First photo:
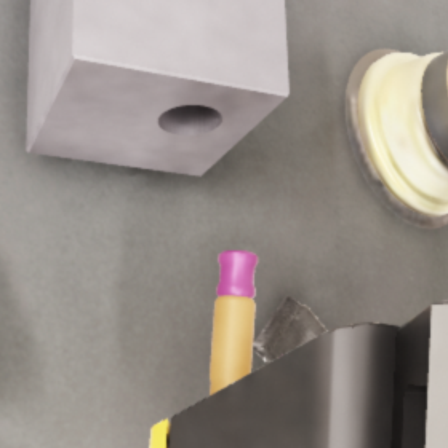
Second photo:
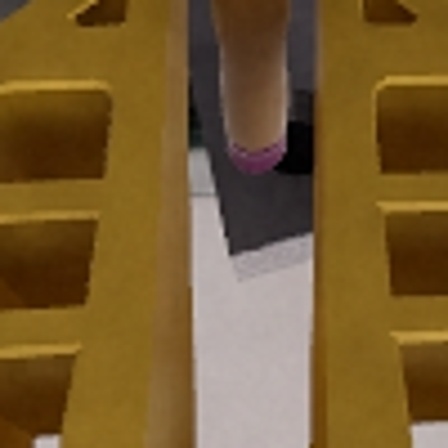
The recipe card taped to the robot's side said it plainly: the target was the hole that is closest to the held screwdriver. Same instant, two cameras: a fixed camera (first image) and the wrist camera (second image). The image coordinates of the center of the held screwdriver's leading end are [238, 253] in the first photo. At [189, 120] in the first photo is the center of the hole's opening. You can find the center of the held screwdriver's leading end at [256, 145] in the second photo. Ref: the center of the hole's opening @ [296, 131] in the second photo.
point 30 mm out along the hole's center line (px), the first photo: [192, 257]
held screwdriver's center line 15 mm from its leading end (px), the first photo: [233, 328]
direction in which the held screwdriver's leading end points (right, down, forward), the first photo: [0.08, -0.99, 0.08]
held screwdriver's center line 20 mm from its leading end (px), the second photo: [254, 91]
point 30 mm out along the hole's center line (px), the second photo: [300, 92]
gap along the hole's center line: 30 mm
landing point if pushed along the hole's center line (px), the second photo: [259, 178]
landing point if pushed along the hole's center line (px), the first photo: [233, 114]
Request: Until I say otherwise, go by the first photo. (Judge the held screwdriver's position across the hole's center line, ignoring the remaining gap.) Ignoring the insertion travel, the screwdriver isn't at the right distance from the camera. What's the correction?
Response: Move it farther from the camera.
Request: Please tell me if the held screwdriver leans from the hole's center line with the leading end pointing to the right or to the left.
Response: right
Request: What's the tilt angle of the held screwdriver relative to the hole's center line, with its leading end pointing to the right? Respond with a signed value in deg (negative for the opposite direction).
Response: +5
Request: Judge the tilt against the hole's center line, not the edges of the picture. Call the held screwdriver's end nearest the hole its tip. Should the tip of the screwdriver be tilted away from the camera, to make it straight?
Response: Yes
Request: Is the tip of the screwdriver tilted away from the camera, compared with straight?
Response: No
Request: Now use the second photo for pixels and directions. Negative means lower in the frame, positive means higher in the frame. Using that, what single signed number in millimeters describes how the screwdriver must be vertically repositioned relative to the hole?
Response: +7 mm
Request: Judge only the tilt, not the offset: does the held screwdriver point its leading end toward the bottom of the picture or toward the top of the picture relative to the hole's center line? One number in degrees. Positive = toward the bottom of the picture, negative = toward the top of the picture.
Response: +9
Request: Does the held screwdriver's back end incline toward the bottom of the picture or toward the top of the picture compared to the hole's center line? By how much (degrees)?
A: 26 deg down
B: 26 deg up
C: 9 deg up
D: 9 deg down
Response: C
